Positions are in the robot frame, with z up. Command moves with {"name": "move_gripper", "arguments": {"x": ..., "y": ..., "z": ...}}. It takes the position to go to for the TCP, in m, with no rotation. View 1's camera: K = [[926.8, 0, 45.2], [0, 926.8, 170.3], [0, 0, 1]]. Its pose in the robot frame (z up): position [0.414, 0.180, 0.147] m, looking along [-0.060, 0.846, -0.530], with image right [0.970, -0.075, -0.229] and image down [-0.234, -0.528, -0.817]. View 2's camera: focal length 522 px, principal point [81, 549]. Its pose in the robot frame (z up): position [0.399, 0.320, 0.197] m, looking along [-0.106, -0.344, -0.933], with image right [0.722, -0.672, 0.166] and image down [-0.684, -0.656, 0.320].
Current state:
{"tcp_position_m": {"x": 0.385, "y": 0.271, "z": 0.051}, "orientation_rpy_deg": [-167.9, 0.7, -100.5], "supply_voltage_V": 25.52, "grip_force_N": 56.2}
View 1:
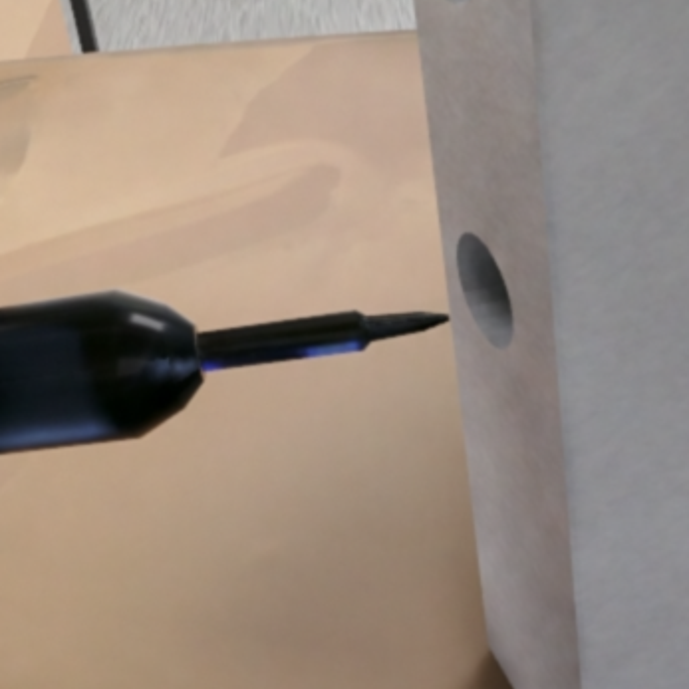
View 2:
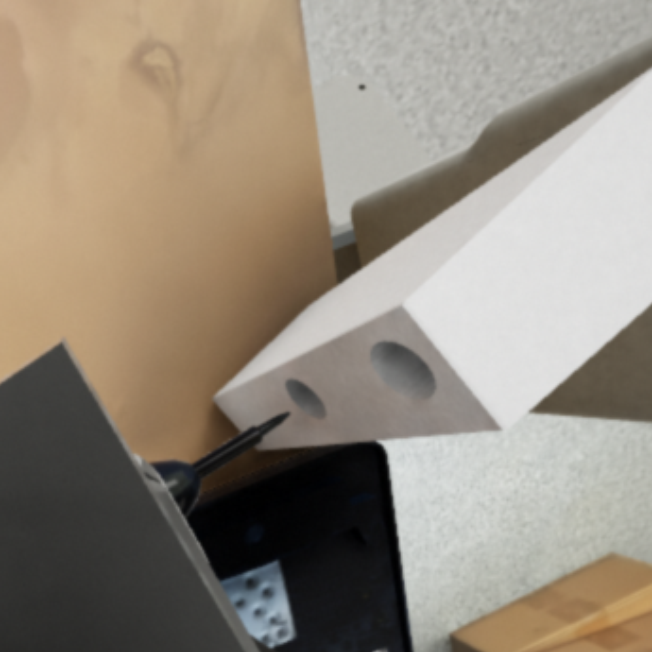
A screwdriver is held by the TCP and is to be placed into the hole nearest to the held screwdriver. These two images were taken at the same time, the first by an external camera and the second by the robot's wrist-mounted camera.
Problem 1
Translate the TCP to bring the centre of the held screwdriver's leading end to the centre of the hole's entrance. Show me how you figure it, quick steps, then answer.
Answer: Now at {"x": 0.385, "y": 0.271, "z": 0.051}
Move by {"x": 0.004, "y": 0.001, "z": 0.002}
x: 0.385 + 0.004 = 0.389
y: 0.271 + 0.001 = 0.272
z: 0.051 + 0.002 = 0.053
Answer: {"name": "move_gripper", "arguments": {"x": 0.389, "y": 0.272, "z": 0.053}}
